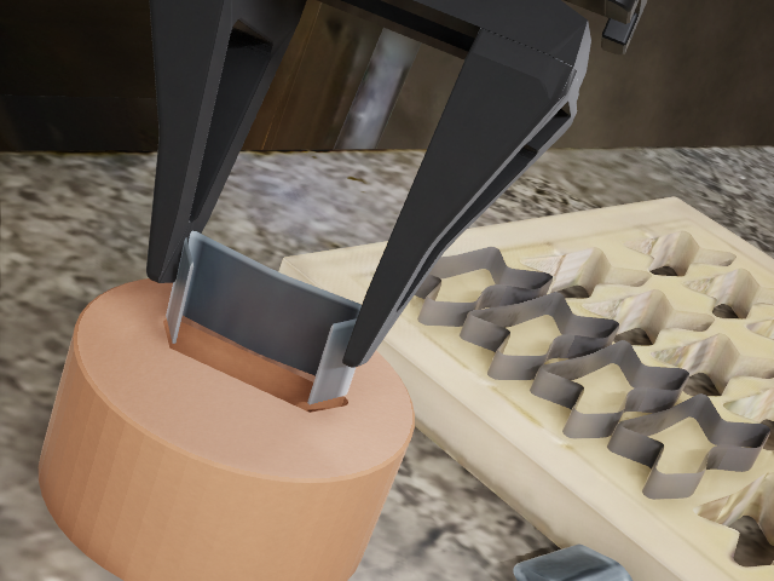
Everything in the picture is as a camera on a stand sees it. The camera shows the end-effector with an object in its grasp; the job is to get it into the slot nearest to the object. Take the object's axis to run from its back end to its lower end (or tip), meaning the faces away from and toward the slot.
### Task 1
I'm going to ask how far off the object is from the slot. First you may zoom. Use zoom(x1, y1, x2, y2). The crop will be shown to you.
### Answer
zoom(20, 160, 440, 580)
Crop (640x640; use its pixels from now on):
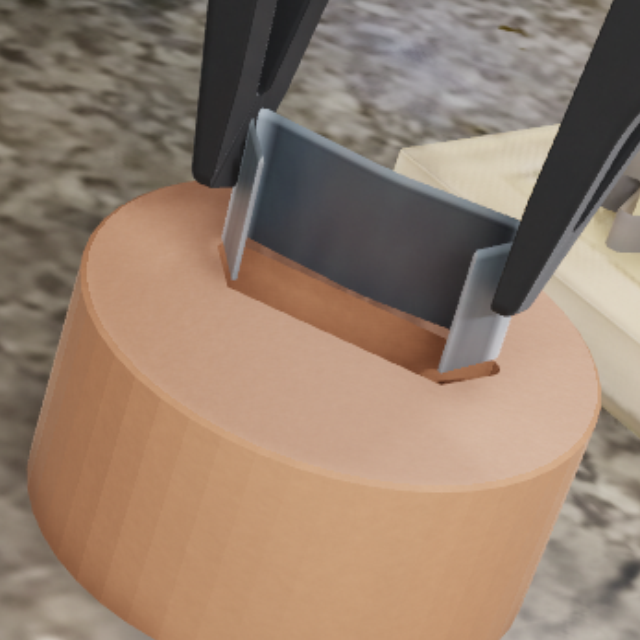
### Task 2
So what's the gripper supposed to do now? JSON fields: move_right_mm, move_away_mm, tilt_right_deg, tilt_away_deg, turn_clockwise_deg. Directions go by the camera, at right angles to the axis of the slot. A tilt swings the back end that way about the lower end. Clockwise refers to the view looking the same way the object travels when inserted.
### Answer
{"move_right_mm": 0.4, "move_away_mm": 1.7, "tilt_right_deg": 3, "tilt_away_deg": 9, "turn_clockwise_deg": 0}
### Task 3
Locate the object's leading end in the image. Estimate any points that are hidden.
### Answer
(350, 306)
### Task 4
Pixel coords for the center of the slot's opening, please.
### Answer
(349, 318)
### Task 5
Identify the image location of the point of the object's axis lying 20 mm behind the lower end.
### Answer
(378, 203)
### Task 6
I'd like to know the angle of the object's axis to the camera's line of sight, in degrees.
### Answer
50.6°
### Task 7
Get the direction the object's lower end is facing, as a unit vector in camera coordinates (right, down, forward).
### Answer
[-0.26, 0.77, 0.58]
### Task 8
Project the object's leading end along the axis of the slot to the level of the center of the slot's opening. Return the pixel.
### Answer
(344, 322)
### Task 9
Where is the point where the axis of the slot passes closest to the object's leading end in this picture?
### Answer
(354, 301)
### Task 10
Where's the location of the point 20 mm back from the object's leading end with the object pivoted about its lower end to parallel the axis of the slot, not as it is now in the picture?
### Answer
(388, 195)
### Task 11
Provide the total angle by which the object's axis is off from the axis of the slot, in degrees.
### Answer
9.3°
